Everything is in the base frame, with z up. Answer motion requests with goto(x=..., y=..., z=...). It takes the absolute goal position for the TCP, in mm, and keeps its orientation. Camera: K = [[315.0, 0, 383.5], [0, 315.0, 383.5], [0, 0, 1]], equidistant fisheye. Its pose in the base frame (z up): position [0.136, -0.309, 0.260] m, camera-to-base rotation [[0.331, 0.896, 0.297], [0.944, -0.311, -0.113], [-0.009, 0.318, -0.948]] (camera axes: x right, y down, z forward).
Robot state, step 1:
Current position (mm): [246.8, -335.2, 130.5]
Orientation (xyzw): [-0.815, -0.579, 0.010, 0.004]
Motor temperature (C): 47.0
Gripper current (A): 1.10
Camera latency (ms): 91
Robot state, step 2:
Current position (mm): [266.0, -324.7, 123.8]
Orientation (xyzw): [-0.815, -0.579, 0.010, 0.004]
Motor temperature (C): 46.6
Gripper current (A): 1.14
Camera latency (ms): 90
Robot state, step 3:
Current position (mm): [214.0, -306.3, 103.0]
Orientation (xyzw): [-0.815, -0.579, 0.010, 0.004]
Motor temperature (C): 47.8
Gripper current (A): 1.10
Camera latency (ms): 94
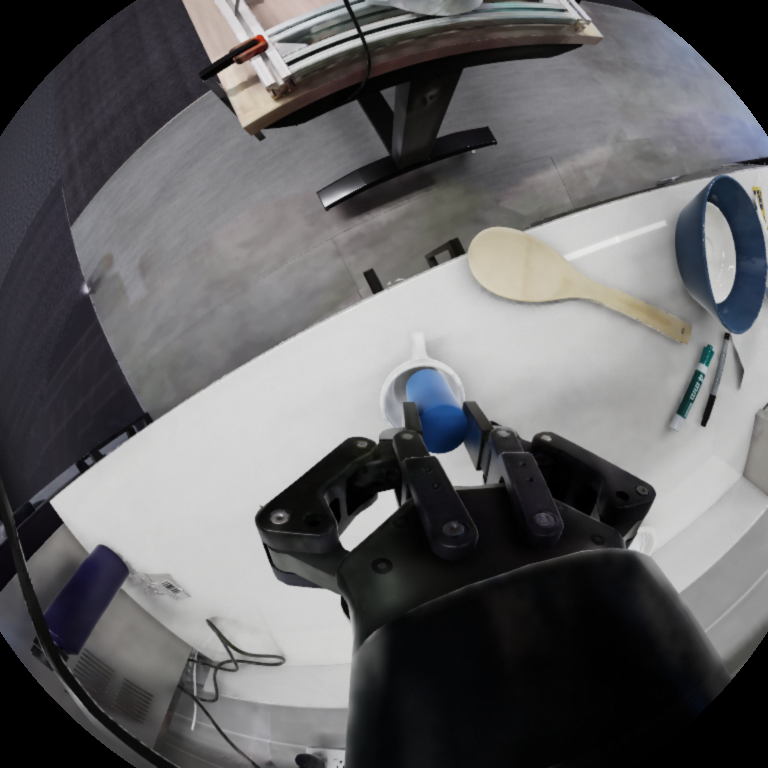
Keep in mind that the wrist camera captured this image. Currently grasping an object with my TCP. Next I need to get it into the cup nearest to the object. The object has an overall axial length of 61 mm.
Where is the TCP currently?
[214.0, -306.3, 103.0]

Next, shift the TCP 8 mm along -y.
goto(x=214.0, y=-314.3, z=103.0)

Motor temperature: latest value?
47.8 C

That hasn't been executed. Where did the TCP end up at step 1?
[246.8, -335.2, 130.5]
